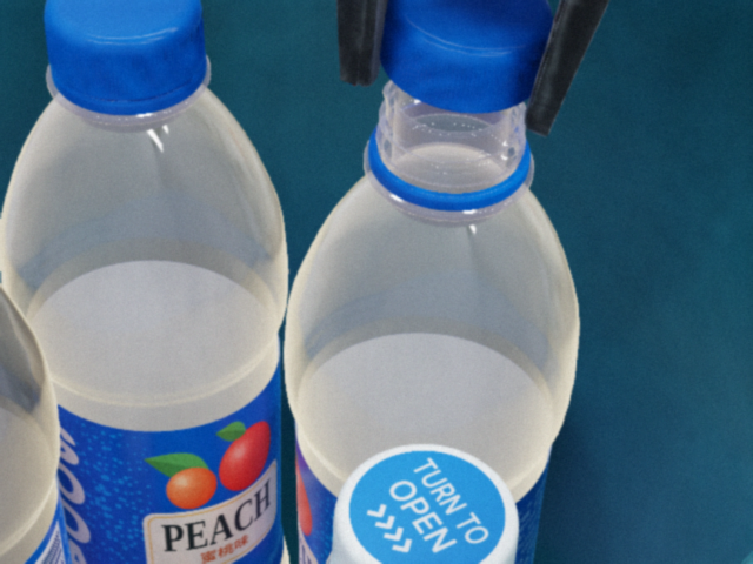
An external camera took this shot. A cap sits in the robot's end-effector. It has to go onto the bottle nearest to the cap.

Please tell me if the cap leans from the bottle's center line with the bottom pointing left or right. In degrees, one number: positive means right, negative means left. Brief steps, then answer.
Bottom at (461, 59)
10 mm back along its center line: (469, 15)
If it were straight, that would be at (465, 13)
The difference has a component of 4.6 px right
At about 5.6 px/mm, that's 4.6 / 5.6 = 0.8 mm
Its tail end leans asin(0.8 / 10) = 5° that way, so its bottom points left
Answer: -5
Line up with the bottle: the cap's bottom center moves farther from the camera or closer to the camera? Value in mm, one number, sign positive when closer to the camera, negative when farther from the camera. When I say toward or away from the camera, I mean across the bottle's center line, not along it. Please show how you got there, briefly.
Bottom at (461, 59), bottle at (454, 94)
Gap along the axis ≈ 4.1 mm
Pushed straight on, it lands at (459, 77)
Its miss has a component of 17.0 px farther from the camera
Scale that way ≈ 3.23 px/mm
Offset = 17.0 / 3.23 = 5.3 mm
Answer: 5.3
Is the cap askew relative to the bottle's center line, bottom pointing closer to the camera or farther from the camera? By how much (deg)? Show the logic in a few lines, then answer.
Bottom at (461, 59)
10 mm back along its center line: (469, 15)
If it were straight, that would be at (465, 13)
The difference has a component of 1.5 px closer to the camera
At about 3.14 px/mm, that's 1.5 / 3.14 = 0.5 mm
Its tail end leans asin(0.5 / 10) = 3° that way, so its bottom points farther from the camera
Answer: farther, 3 deg
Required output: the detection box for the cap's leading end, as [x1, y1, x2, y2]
[378, 8, 543, 114]
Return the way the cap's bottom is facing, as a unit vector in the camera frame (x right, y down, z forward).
[-0.11, 0.68, 0.72]
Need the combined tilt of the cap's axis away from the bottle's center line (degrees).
5 deg
